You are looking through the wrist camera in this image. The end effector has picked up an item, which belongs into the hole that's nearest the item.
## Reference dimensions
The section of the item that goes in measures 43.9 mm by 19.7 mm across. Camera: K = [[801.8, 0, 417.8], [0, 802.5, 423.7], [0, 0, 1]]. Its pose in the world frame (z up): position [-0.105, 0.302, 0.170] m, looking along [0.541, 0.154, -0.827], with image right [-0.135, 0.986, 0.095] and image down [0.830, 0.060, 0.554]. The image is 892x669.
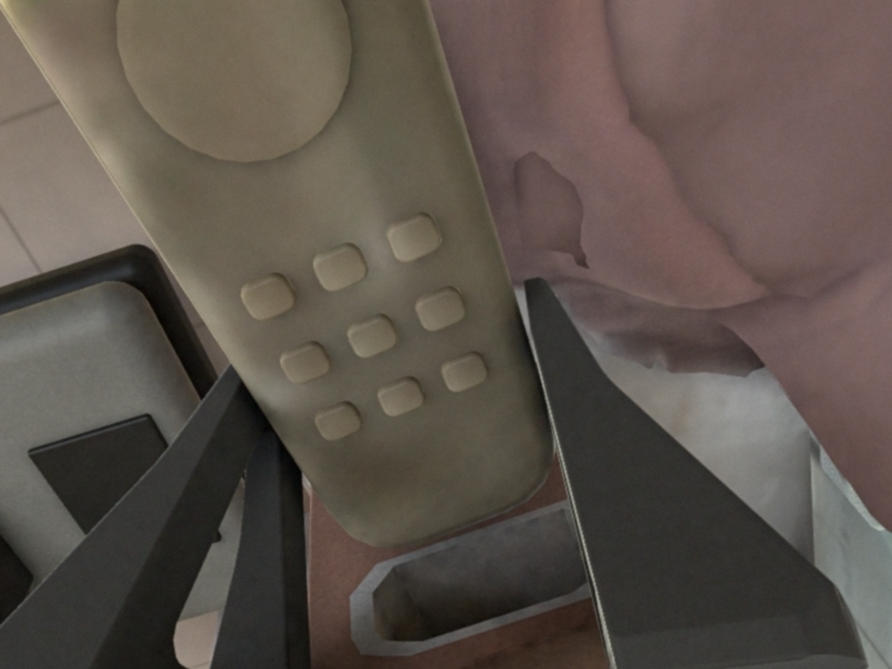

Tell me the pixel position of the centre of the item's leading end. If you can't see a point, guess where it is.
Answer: (459,508)

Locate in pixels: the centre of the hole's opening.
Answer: (486,575)

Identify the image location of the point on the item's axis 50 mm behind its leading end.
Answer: (361,295)

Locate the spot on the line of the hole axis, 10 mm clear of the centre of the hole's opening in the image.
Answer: (469,538)

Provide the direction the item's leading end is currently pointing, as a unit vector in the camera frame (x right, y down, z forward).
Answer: [0.33, 0.71, 0.62]

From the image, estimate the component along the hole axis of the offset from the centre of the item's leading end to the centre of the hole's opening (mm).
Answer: 7.9 mm

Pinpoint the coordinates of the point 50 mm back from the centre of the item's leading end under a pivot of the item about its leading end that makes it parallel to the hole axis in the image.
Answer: (360,283)

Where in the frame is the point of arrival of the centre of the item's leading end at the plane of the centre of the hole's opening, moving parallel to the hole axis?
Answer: (472,536)

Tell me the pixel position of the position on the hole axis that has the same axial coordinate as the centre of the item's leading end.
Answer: (473,546)

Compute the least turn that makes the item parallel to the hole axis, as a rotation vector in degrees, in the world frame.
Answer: [2, -4, 0]

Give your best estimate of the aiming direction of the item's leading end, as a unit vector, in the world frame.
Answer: [0.88, 0.47, -0.08]

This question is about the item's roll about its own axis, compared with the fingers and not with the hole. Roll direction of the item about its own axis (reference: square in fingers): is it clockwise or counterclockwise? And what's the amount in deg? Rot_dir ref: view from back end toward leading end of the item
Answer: Counterclockwise, 11.1°

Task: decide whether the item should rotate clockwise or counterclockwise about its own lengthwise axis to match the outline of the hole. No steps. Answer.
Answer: Clockwise

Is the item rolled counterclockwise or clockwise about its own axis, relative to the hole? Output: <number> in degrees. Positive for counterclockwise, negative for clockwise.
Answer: 2.1

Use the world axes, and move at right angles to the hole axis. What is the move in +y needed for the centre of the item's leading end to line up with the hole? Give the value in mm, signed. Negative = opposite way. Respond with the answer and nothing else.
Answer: 0.9

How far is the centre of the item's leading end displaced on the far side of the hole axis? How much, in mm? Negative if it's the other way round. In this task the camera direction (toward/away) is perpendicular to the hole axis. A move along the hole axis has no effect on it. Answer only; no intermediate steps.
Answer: 11.1

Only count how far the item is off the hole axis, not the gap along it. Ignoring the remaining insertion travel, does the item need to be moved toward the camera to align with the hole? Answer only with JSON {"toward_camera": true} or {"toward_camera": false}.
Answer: {"toward_camera": true}

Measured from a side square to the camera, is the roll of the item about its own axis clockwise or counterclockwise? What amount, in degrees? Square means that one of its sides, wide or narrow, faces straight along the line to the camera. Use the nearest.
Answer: Clockwise, 6.1°

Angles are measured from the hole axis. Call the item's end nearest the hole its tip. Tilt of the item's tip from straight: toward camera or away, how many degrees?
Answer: Away, 4.7°

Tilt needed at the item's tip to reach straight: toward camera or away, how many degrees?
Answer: Toward, 4.7°
